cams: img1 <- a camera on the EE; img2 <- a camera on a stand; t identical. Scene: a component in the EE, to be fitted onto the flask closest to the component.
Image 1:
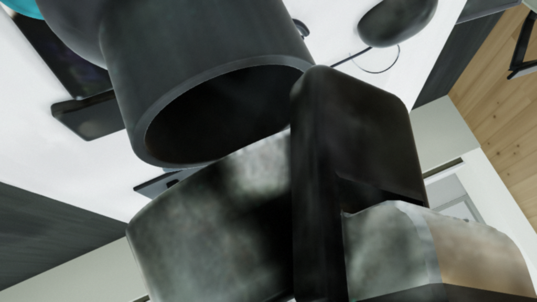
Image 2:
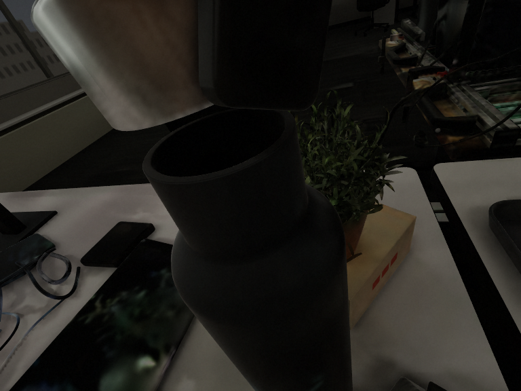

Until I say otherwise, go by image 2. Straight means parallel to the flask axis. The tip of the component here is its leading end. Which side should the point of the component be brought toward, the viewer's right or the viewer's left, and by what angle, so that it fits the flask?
The viewer's left, 7°
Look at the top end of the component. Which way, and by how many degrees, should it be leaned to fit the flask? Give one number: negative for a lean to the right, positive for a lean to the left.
-7°
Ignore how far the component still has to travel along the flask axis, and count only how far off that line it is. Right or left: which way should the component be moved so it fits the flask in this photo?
left
